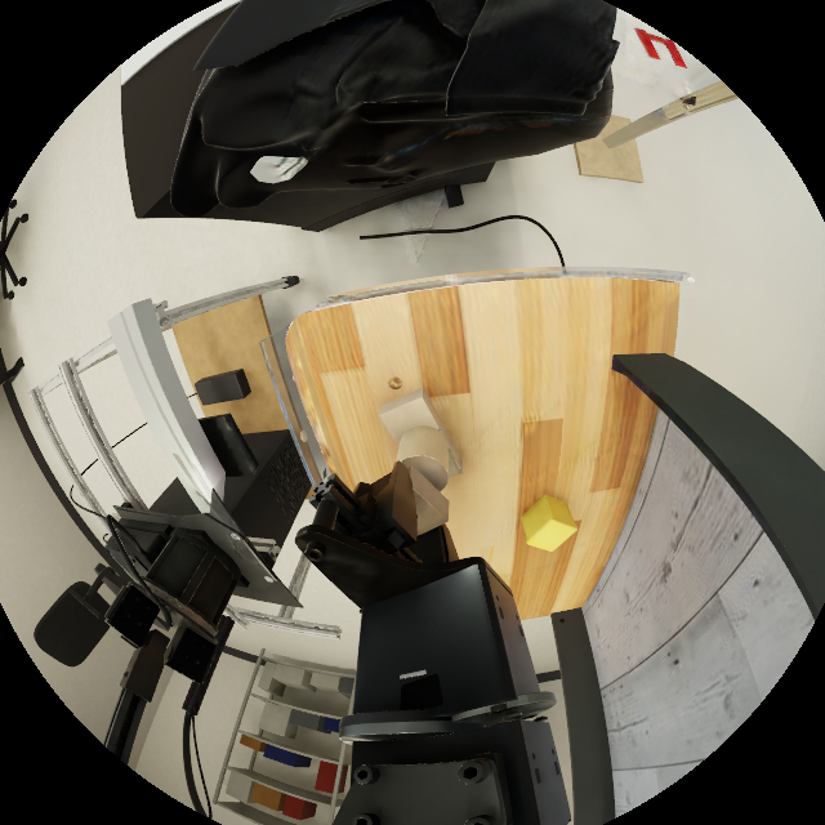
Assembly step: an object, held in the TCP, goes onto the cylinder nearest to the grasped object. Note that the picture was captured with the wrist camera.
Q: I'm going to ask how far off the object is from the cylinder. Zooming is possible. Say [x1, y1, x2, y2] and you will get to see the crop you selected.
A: [330, 420, 470, 560]
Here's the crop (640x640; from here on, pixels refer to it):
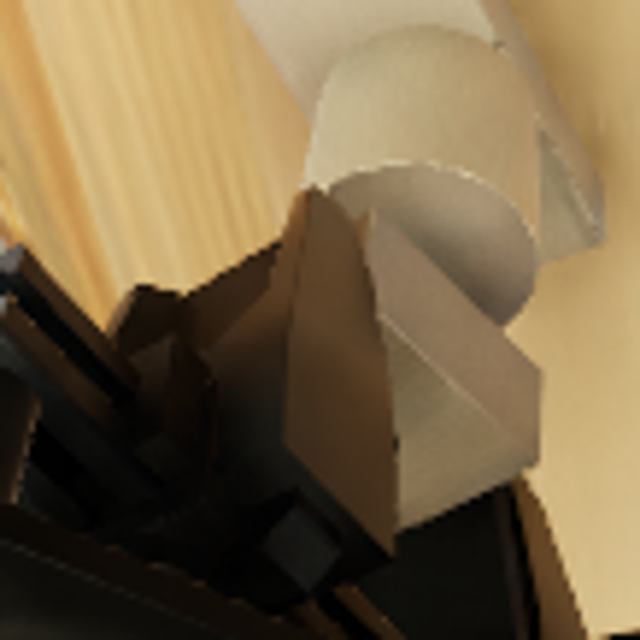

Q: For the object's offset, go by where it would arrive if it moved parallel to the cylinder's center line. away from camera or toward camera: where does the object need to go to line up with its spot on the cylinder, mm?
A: toward camera, 4.2 mm

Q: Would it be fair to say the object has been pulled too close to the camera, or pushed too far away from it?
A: pushed

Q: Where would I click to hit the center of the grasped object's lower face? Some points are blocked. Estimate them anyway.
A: (358, 350)

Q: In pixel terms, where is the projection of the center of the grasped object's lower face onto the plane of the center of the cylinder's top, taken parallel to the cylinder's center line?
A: (367, 286)

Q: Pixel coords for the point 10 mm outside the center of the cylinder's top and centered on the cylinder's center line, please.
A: (408, 322)

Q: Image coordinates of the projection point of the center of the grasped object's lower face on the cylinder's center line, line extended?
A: (408, 328)

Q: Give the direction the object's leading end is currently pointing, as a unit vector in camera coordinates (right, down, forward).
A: [0.11, -0.47, 0.88]

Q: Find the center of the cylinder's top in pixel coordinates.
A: (414, 264)

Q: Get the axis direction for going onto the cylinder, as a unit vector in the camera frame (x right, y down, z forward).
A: [0.08, -0.47, 0.88]

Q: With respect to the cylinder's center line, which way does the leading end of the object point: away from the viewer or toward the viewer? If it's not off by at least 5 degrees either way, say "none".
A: none

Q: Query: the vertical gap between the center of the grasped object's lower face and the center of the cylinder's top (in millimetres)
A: 11.0 mm
